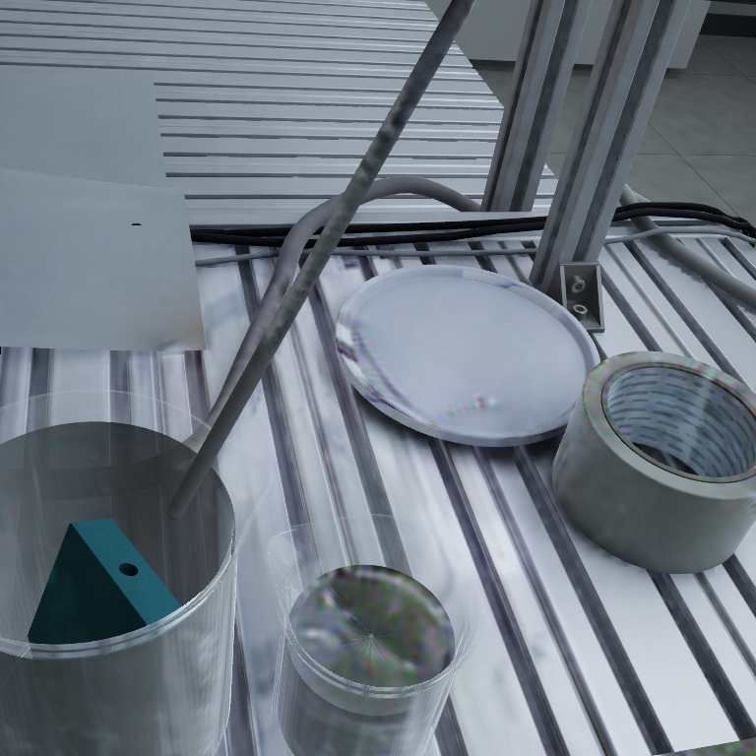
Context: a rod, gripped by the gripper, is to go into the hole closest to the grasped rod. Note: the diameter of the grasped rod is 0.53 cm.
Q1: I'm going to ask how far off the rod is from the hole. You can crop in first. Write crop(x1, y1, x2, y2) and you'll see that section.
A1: crop(70, 410, 280, 620)
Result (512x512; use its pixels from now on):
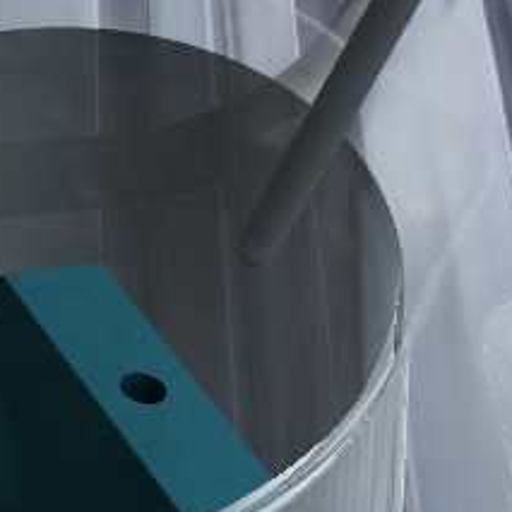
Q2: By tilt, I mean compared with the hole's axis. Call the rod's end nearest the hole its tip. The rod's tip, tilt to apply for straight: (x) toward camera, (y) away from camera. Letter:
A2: x
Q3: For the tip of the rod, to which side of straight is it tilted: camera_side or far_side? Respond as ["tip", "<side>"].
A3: ["tip", "far_side"]
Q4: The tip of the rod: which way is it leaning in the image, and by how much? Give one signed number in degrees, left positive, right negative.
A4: 6°
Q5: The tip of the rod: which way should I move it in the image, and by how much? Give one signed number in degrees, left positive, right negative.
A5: -6°
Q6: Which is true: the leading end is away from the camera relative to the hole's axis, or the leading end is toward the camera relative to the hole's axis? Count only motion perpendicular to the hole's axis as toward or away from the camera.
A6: away
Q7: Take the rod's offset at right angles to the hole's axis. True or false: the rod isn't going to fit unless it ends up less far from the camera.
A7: True
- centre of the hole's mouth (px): [143, 388]
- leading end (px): [248, 261]
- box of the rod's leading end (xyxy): [230, 248, 265, 274]
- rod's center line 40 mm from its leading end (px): [387, 15]
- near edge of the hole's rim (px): [137, 402]
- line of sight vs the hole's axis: 54°
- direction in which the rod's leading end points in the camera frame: [-0.50, 0.80, 0.33]
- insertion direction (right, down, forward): [-0.41, 0.85, 0.32]
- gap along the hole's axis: 22.8 mm
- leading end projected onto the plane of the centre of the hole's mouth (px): [189, 400]
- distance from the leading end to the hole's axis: 6.1 mm
